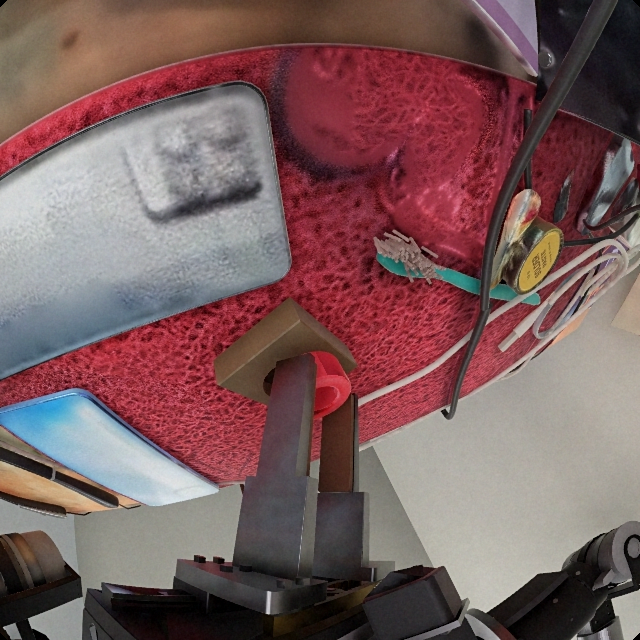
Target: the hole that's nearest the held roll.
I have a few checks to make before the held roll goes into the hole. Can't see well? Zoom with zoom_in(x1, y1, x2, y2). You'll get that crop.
zoom_in(210, 310, 350, 450)
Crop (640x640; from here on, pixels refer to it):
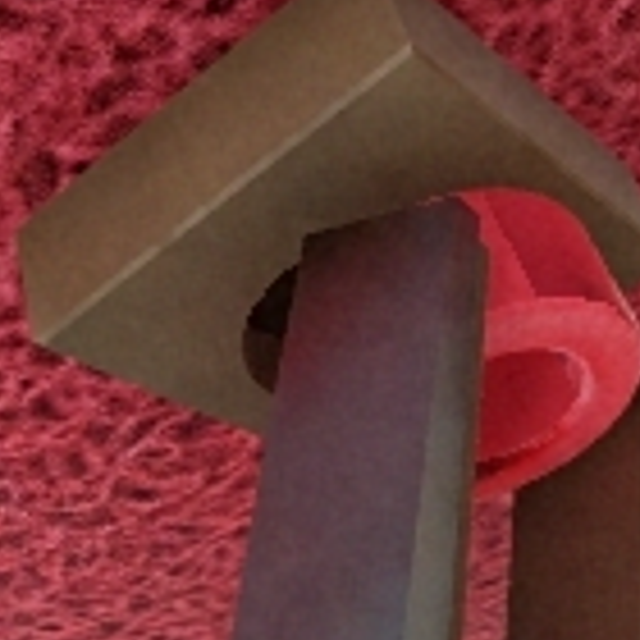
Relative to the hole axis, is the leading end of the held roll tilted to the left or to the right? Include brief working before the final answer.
Leading end at (445, 296)
10 mm back along its center line: (480, 370)
If it were straight, that would be at (478, 374)
The difference has a component of 3.0 px to the right
At about 10.34 px/mm, that's 3.0 / 10.34 = 0.3 mm
Its rear end leans asin(0.3 / 10) = 2° that way, so its leading end points to the left
Final answer: Left
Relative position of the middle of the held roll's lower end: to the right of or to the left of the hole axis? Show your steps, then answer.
Leading end at (445, 296), hole at (391, 318)
Gap along the axis ≈ 1.5 mm
Pushed straight in, it lands at (440, 284)
Its miss has a component of 58.3 px to the right
Scale that way ≈ 9.78 px/mm
Offset = 58.3 / 9.78 = 6.0 mm
Final answer: Right
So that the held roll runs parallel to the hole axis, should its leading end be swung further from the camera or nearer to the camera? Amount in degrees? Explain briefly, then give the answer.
If it were straight, the held roll would be seen about 56° from end-on
It's seen about 53° from end-on
Its rear end leans 56 - 53 = 3° nearer to the camera, so its leading end points further from the camera
Final answer: Nearer, 3°
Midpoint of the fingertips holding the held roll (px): (506, 330)
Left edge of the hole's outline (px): (248, 373)
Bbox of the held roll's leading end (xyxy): [296, 183, 585, 393]
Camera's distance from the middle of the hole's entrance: 14.6 cm
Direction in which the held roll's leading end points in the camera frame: [-0.36, -0.61, 0.71]
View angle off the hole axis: 56°
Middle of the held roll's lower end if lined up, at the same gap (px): (395, 329)
